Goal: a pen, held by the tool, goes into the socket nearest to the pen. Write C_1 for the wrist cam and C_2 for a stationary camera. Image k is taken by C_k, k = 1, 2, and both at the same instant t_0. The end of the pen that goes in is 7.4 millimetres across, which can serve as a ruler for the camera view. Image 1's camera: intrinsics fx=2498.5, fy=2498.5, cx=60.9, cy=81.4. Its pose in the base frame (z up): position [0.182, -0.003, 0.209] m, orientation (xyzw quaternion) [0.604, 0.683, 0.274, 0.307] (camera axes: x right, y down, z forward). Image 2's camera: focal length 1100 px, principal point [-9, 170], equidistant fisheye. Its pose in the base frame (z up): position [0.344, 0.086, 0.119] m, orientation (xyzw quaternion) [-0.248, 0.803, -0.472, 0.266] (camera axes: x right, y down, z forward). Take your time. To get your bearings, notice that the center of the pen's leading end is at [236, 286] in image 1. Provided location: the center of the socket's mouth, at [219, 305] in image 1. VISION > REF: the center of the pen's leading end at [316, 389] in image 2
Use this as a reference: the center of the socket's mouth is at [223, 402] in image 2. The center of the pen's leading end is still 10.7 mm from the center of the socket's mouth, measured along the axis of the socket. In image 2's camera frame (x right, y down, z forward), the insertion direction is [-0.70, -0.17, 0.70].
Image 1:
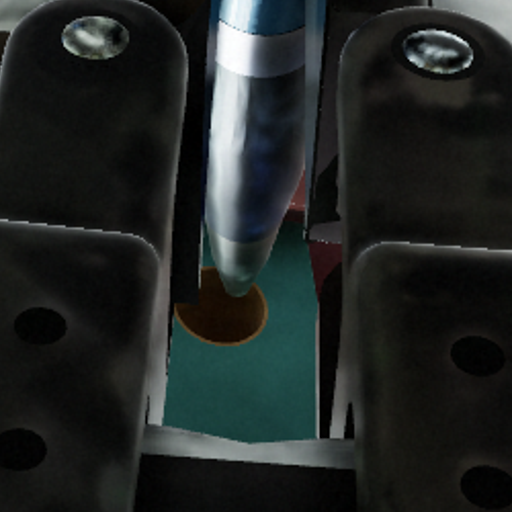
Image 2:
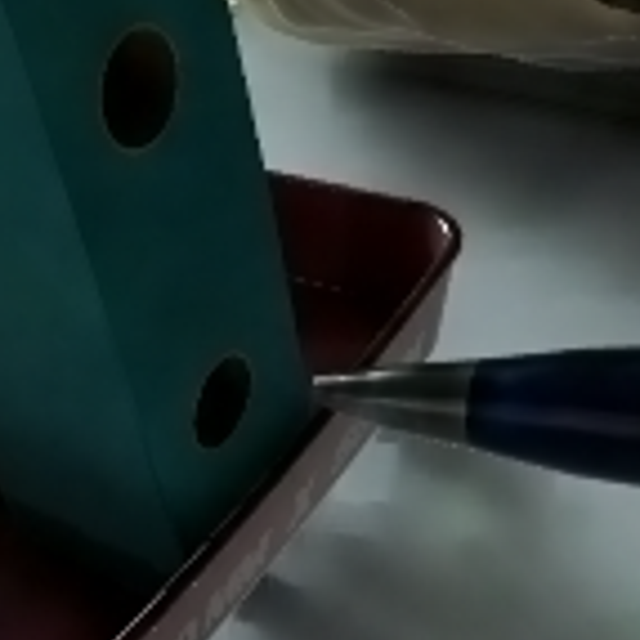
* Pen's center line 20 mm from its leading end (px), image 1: [246, 180]
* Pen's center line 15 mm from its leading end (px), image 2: [478, 404]
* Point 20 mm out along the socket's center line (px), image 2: [408, 466]
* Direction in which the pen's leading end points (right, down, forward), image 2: [-0.76, 0.01, 0.66]
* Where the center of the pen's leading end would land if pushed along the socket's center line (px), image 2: [218, 357]
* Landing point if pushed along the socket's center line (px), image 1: [217, 347]
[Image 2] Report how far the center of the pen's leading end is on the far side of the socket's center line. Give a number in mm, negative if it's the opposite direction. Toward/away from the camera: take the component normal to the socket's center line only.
-3.7
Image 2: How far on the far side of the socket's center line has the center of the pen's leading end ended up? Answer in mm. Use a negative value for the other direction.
-3.7
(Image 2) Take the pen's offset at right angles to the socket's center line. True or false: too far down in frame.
False
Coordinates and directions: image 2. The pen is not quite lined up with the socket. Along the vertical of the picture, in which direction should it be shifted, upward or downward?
Downward
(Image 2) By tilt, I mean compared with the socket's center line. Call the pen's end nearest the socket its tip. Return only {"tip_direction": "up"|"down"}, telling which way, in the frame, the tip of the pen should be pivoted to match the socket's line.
{"tip_direction": "up"}
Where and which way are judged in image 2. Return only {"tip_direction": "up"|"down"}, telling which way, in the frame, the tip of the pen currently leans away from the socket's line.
{"tip_direction": "down"}
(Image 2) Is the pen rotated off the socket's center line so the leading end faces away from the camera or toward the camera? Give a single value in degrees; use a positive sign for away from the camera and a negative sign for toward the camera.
-1
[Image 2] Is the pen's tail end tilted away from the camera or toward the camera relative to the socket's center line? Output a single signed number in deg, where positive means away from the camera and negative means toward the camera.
1
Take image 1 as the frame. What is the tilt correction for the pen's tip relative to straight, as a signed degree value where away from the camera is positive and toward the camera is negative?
-9°
